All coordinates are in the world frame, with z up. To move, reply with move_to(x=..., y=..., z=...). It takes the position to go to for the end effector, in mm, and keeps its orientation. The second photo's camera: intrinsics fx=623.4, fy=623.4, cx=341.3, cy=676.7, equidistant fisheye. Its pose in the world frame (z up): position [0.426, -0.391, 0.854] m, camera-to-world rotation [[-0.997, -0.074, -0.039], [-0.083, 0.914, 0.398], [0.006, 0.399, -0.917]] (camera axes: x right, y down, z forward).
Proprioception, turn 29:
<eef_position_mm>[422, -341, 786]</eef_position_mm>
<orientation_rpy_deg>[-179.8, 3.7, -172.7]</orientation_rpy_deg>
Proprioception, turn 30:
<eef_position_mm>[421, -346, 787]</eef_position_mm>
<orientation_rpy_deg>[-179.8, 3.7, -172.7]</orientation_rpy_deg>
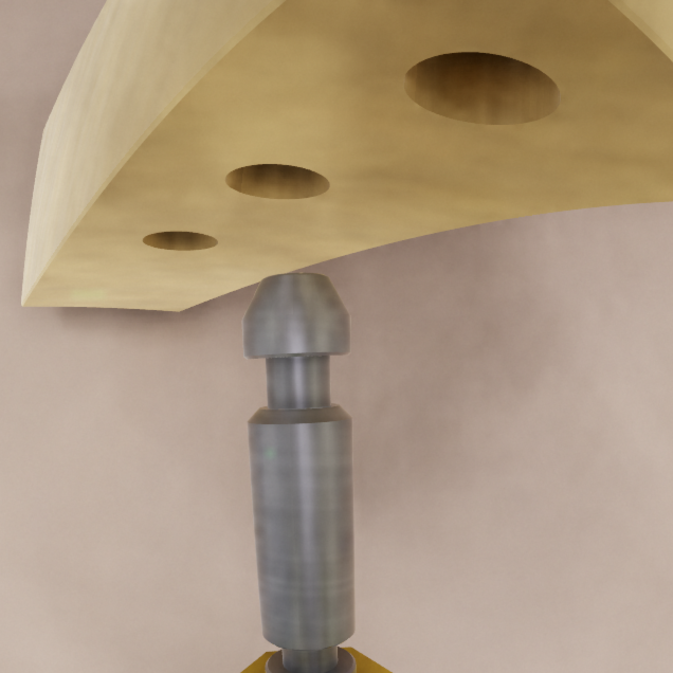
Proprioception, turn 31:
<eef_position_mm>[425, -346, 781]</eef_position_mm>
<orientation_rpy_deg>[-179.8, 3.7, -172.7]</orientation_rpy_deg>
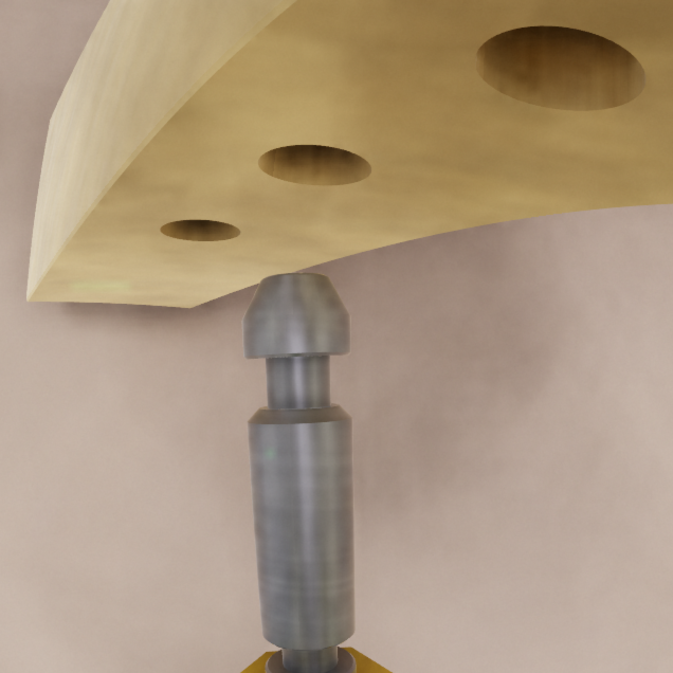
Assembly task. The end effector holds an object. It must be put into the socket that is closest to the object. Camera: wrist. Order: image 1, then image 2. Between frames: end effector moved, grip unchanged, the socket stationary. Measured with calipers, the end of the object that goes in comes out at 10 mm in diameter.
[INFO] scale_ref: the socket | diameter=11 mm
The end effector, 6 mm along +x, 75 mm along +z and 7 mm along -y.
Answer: move_to(x=431, y=-353, z=856)
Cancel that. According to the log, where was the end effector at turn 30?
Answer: [421, -346, 787]
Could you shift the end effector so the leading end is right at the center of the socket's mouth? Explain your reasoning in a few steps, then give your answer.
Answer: Now at [425, -346, 781]
Move by [-1, -13, -3]
x: 425 - 1 = 424
y: -346 - 13 = -359
z: 781 - 3 = 778
Answer: move_to(x=424, y=-359, z=778)
